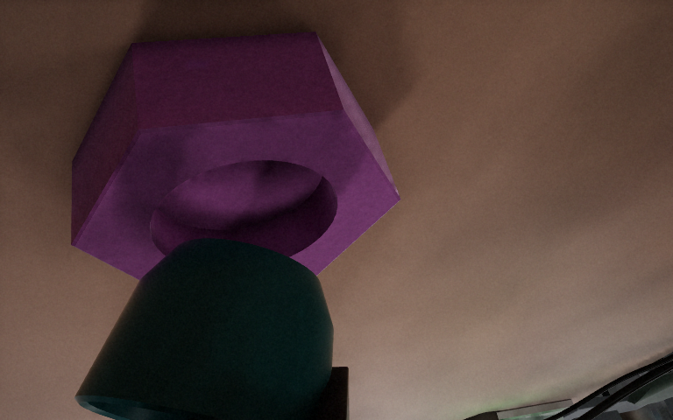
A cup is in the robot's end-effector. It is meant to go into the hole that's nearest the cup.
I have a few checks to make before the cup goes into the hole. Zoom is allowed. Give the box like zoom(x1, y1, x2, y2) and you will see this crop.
zoom(40, 10, 450, 420)
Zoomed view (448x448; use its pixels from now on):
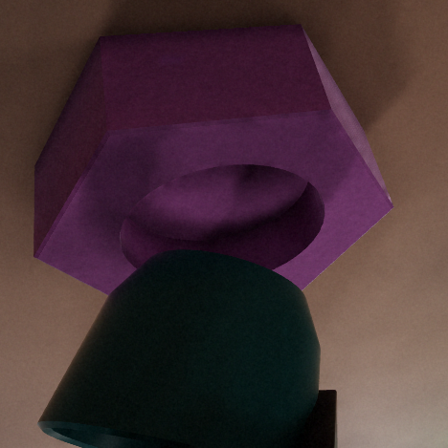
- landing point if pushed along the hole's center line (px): (216, 232)
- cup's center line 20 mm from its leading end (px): (206, 359)
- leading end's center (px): (226, 287)
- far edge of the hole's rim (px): (235, 281)
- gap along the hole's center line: 18.2 mm
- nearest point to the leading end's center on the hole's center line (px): (237, 286)
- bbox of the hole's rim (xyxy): [119, 164, 324, 285]
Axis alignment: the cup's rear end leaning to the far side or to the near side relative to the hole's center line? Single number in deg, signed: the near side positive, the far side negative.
-7
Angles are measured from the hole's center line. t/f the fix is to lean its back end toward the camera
true
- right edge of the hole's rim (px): (325, 213)
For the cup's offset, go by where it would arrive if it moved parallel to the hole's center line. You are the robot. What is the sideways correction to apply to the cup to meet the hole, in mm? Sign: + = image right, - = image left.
+2.8 mm
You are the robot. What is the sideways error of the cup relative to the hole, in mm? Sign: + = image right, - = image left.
-2.8 mm
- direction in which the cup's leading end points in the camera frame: [0.19, -0.86, 0.47]
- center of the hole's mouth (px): (226, 232)
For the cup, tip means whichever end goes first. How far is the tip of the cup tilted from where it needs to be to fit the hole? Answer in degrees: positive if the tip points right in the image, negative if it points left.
+25°
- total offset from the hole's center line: 2.8 mm
